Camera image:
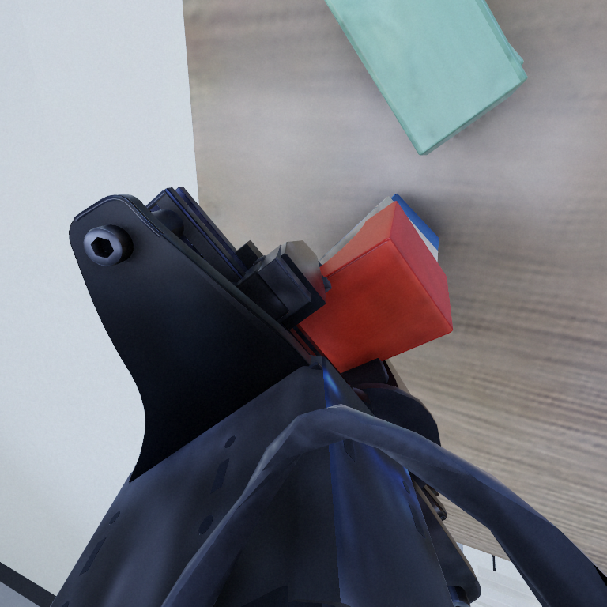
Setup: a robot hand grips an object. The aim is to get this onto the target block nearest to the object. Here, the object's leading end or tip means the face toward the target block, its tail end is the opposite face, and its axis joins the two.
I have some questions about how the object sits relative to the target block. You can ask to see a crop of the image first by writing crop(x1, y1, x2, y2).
crop(150, 120, 500, 470)
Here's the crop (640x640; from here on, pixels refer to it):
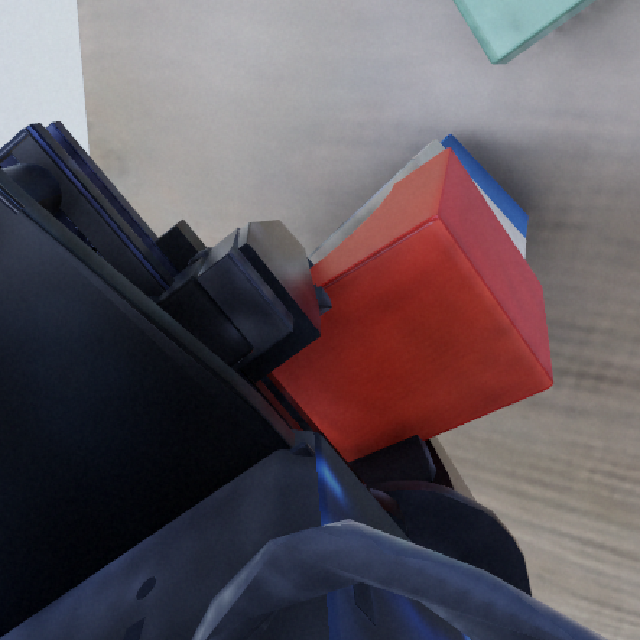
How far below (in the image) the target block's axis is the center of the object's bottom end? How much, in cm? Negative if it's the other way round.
-0.6
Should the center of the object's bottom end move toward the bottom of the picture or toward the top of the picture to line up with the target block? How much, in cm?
0.6 cm down
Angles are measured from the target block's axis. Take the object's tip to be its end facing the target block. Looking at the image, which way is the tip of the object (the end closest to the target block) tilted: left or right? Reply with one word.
left
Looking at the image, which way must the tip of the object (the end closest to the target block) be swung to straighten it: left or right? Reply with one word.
right
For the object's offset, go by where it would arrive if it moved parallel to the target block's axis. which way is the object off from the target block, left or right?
right
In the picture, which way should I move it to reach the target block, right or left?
left
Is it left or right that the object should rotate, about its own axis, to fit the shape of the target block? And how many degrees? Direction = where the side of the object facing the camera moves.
9 deg left
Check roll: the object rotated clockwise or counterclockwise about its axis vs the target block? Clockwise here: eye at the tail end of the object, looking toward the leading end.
Clockwise
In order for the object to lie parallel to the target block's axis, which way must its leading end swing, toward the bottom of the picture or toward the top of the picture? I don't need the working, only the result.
Down
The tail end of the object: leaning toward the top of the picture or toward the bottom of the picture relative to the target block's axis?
Down
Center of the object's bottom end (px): [353, 303]
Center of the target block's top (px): [348, 320]
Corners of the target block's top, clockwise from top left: [206, 350], [412, 154], [527, 283], [297, 449]
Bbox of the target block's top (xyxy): [206, 154, 527, 449]
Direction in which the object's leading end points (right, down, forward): [0.27, -0.52, 0.81]
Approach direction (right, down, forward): [0.36, -0.37, 0.86]
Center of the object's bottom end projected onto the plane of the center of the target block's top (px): [360, 293]
